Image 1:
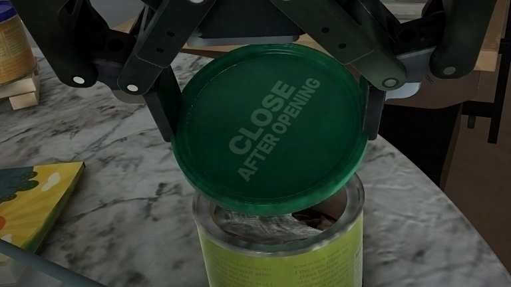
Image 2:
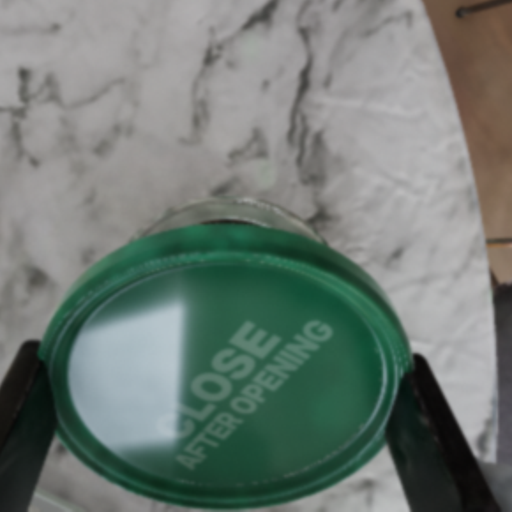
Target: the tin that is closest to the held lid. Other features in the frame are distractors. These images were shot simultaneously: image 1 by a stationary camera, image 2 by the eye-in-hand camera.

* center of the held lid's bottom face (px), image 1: [269, 124]
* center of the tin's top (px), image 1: [276, 191]
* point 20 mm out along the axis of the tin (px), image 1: [273, 158]
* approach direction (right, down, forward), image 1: [0.10, 0.85, 0.51]
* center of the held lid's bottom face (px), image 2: [224, 379]
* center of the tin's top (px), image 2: [226, 323]
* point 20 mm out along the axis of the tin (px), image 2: [225, 340]
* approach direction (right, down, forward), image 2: [0.02, -0.05, 1.00]
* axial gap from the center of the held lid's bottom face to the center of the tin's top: 4.0 cm
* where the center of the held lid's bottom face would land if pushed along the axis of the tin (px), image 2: [226, 335]
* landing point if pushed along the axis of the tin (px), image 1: [276, 196]

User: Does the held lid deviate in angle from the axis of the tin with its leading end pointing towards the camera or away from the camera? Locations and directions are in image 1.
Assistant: away

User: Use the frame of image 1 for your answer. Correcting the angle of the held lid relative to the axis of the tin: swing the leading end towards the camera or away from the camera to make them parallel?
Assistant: towards

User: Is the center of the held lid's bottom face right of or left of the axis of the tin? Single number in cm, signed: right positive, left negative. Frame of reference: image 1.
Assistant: 0.0

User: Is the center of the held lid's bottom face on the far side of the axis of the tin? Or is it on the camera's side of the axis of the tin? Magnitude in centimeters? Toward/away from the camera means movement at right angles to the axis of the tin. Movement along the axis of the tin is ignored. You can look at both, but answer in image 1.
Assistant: camera's side, 0.4 cm

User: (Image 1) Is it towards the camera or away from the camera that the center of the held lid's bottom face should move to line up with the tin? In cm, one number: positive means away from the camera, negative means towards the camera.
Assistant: 0.4
